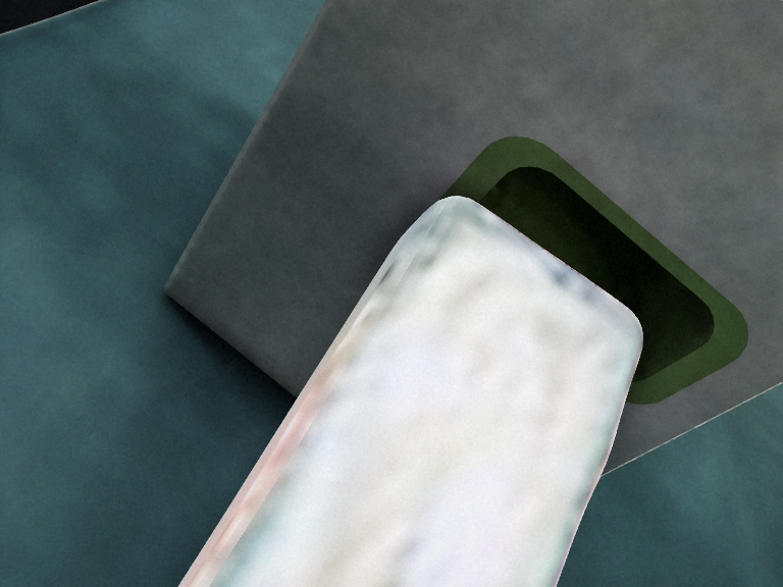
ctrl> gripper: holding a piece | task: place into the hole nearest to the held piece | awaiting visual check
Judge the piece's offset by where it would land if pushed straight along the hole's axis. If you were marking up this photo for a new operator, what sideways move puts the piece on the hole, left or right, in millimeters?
Right, 7 mm
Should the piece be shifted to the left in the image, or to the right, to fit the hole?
It should be shifted to the right.
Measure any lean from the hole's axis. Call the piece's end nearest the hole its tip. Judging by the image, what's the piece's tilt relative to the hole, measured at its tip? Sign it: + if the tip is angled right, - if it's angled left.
2°
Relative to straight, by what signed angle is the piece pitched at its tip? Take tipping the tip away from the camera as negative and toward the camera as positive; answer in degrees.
+21°
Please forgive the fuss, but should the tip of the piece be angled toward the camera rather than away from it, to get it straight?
No
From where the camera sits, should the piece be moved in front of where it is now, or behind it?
behind
